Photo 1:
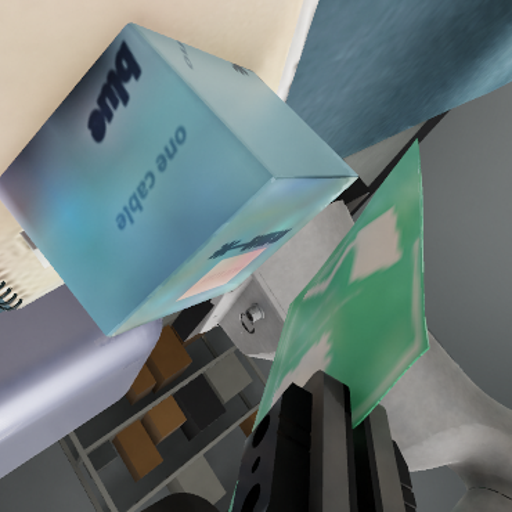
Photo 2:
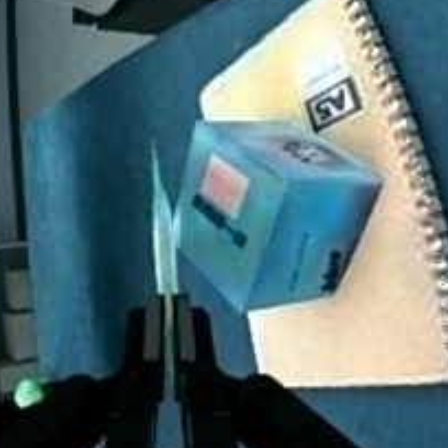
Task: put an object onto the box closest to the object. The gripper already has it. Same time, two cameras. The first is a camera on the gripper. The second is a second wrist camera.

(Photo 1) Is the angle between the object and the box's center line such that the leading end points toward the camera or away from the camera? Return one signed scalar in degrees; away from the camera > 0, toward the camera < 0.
-16
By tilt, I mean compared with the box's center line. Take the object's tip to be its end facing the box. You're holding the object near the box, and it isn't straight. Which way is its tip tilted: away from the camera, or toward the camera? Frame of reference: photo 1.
toward
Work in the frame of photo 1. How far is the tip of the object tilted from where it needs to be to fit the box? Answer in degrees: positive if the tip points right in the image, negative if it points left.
-24°
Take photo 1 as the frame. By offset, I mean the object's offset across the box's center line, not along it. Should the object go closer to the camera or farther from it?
Farther
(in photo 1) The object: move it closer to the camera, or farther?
Farther
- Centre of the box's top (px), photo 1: (249, 247)
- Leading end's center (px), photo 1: (313, 308)
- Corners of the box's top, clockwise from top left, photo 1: (105, 340), (278, 174), (360, 177), (233, 291)
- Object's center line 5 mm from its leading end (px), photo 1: (327, 316)
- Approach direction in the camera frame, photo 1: [-0.60, -0.75, 0.27]
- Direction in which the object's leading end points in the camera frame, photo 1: [-0.86, -0.50, -0.05]
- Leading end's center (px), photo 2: (174, 252)
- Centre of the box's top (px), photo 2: (218, 213)
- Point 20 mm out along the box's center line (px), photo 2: (184, 215)
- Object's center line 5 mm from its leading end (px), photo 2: (163, 253)
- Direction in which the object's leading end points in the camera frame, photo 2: [1.00, -0.08, -0.03]
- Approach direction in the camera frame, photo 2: [0.89, -0.12, 0.44]
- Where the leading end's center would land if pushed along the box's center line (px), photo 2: (226, 246)
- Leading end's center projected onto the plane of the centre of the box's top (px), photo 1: (255, 230)
